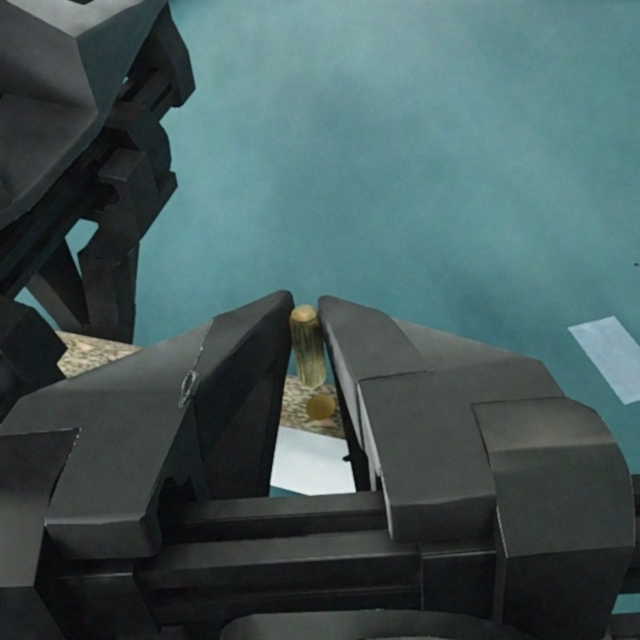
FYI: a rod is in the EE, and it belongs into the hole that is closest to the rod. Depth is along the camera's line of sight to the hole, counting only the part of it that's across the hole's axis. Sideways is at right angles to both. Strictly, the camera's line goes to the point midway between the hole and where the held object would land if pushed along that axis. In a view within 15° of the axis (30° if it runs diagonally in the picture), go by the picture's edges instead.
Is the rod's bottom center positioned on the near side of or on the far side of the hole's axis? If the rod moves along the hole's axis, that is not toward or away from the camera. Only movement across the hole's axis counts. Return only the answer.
far side
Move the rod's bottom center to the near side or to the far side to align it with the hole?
near side
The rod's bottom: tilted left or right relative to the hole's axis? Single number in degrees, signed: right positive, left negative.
-10
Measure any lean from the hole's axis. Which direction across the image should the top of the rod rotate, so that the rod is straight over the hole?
Left
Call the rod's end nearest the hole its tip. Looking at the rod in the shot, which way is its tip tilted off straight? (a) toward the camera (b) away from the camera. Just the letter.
a
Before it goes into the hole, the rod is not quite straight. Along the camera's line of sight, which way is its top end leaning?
Away from the camera
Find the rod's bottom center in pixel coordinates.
(312, 379)
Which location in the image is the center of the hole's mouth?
(320, 407)
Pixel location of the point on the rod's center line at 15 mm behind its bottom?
(307, 340)
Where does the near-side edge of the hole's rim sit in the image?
(325, 419)
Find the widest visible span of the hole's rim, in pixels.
30
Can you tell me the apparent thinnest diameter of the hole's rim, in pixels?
26
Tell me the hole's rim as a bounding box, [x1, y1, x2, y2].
[305, 394, 334, 420]
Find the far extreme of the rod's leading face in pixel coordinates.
(308, 370)
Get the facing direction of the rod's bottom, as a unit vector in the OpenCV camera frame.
[0.08, 0.72, 0.68]
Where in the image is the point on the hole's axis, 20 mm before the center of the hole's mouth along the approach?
(302, 366)
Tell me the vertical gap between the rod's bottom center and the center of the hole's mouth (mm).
3.9
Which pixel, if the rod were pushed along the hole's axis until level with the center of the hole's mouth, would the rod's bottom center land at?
(316, 387)
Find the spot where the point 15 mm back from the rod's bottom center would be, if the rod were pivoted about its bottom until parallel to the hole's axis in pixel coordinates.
(299, 348)
